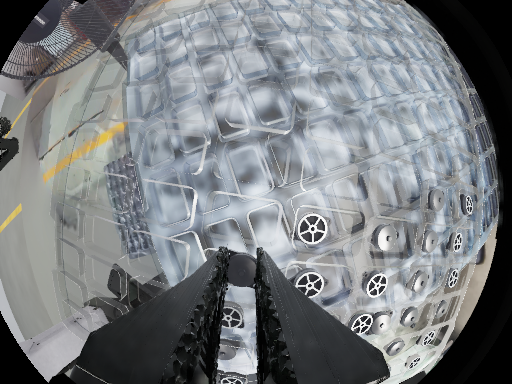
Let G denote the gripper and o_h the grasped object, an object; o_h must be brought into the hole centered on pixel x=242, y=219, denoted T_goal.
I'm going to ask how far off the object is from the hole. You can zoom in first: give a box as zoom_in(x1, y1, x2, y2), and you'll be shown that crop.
zoom_in(180, 164, 400, 384)
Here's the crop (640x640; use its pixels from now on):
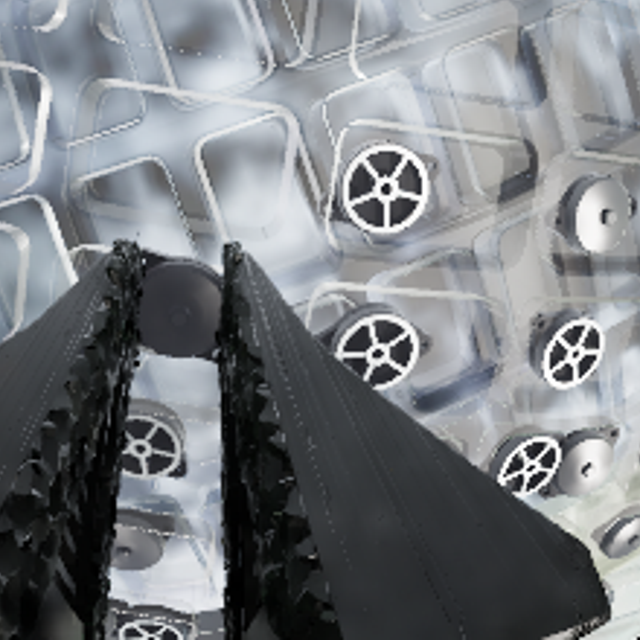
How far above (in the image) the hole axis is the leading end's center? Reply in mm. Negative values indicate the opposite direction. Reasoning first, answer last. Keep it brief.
Leading end at (180, 304), hole at (181, 160)
Gap along the axis ≈ 1.4 mm
Pushed straight in, it lands at (181, 301)
Its miss has a component of 142.1 px down in the image
Scale that way ≈ 5.21 px/mm
Offset = 142.1 / 5.21 = 27.3 mm
Answer: -27.3
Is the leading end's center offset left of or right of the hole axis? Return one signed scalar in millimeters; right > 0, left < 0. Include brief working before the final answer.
Leading end at (180, 304), hole at (181, 160)
Gap along the axis ≈ 1.4 mm
Pushed straight in, it lands at (181, 301)
Its miss has a component of 1.3 px left
Scale that way ≈ 5.35 px/mm
Offset = 1.3 / 5.35 = 0.2 mm
Answer: -0.2
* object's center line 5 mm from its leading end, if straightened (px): (177, 312)
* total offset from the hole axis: 27.3 mm
